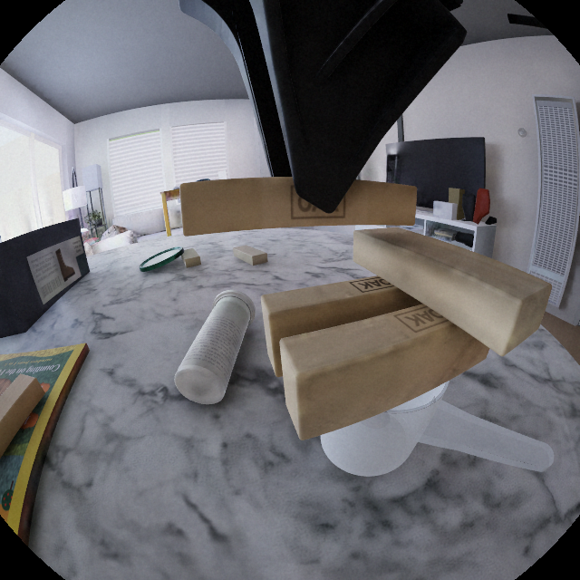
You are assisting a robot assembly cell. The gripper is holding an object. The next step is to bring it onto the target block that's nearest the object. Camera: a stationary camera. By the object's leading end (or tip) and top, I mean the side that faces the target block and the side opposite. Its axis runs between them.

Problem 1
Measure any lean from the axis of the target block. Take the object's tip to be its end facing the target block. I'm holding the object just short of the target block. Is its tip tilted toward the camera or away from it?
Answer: Toward the camera.
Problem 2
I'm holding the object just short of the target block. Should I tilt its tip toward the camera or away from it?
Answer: Away from the camera.
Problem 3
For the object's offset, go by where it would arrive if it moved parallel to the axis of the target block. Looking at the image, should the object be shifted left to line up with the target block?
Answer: No
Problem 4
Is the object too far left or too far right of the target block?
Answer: left
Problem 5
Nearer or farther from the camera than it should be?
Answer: farther
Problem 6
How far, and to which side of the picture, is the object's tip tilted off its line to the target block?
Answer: 2° to the left
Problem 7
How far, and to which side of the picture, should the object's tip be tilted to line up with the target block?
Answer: 2° to the right
